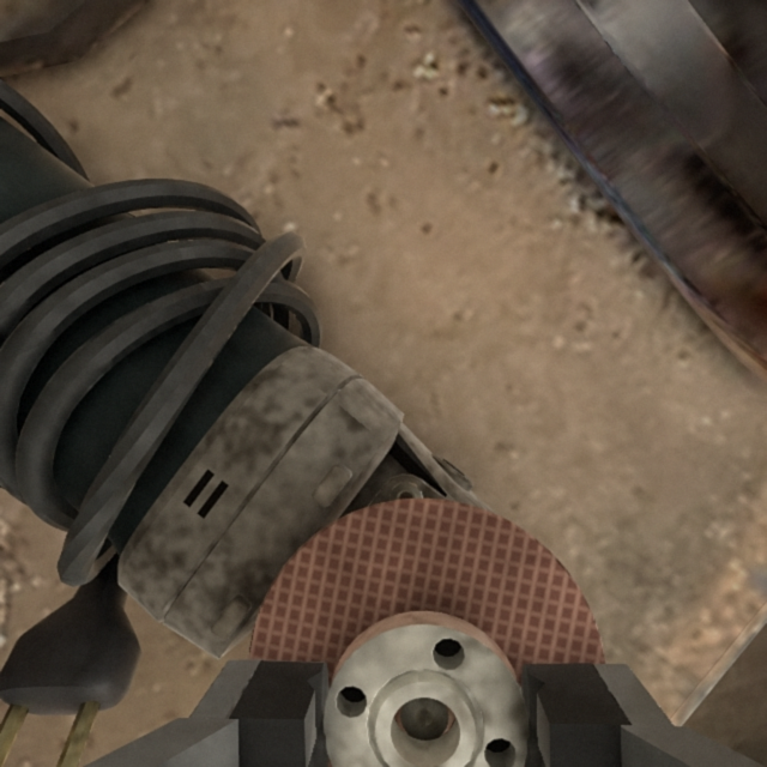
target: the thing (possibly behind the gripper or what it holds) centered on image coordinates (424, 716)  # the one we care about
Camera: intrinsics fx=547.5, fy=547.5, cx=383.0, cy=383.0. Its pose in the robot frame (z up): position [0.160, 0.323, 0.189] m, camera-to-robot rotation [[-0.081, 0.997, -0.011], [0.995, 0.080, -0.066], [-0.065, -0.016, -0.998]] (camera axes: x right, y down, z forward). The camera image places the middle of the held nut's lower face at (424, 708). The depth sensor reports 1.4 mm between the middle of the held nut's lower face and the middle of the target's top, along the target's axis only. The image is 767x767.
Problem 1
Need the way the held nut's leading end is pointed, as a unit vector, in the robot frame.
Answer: [-0.01, 0.00, -1.00]
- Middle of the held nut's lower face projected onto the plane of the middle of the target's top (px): (424, 702)

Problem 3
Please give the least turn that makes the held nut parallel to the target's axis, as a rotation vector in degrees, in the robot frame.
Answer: [0, 0, 0]

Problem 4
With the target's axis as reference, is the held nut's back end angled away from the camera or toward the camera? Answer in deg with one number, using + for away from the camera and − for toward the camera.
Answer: 0
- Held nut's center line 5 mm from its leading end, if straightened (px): (425, 727)

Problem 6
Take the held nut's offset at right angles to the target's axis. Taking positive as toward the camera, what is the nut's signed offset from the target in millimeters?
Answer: +2.2 mm

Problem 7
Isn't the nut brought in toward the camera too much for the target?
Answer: Yes

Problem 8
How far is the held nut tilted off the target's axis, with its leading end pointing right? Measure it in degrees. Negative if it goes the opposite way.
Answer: 0
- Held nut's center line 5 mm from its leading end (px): (425, 728)
